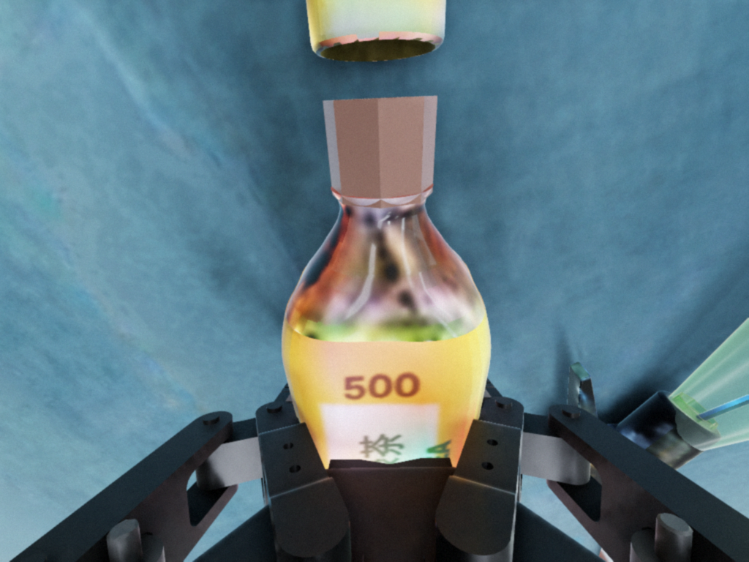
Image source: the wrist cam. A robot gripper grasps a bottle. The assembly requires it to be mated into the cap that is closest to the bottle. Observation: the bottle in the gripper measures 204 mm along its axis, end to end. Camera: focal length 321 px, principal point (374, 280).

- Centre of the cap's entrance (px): (377, 51)
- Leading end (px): (379, 98)
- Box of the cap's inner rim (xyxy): [320, 38, 435, 61]
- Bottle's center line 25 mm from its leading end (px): (382, 200)
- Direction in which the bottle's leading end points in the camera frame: [-0.04, -0.87, -0.50]
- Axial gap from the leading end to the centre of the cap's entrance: 1.1 cm
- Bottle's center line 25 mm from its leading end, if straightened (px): (383, 201)
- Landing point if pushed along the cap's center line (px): (377, 44)

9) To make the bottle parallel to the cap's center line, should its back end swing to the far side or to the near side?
Near side

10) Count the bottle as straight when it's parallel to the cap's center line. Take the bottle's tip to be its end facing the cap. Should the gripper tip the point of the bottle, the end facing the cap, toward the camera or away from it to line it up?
Away from it

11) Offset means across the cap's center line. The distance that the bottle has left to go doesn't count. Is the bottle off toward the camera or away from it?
toward

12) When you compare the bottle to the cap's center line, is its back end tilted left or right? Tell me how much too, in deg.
1° left
